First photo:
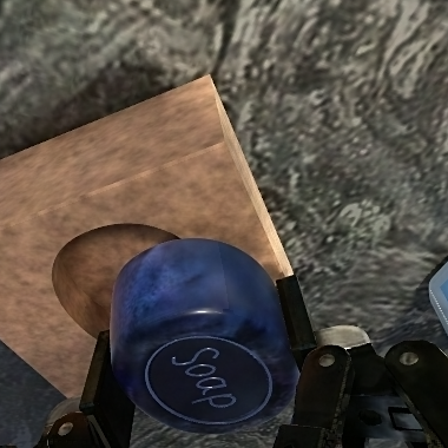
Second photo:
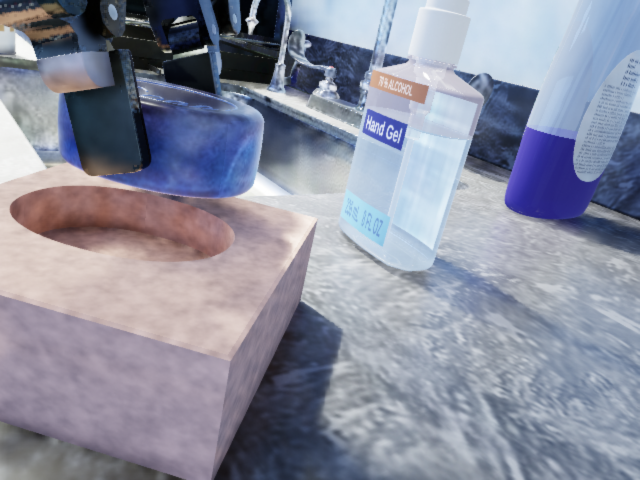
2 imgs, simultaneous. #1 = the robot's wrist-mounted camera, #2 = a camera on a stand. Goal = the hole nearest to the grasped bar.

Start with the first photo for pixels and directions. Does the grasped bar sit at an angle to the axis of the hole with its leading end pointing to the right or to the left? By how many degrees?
0 degrees
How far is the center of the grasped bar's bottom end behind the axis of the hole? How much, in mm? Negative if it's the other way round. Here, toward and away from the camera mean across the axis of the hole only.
-8.0
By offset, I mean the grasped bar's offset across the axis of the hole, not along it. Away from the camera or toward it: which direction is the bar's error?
Toward the camera.
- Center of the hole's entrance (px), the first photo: (141, 297)
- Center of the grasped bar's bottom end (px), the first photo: (200, 308)
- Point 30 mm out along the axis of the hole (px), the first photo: (143, 368)
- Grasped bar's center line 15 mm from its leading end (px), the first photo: (205, 345)
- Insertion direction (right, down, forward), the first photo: [-0.08, -0.67, 0.74]
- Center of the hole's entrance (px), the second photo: (127, 219)
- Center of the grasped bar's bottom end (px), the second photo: (159, 169)
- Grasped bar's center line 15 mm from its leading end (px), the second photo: (162, 131)
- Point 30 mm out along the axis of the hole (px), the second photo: (132, 135)
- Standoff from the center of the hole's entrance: 13.3 mm
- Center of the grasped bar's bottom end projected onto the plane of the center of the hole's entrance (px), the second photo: (156, 202)
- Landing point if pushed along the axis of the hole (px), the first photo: (197, 278)
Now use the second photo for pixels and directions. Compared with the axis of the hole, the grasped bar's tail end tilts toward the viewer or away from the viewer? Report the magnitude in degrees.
0 degrees
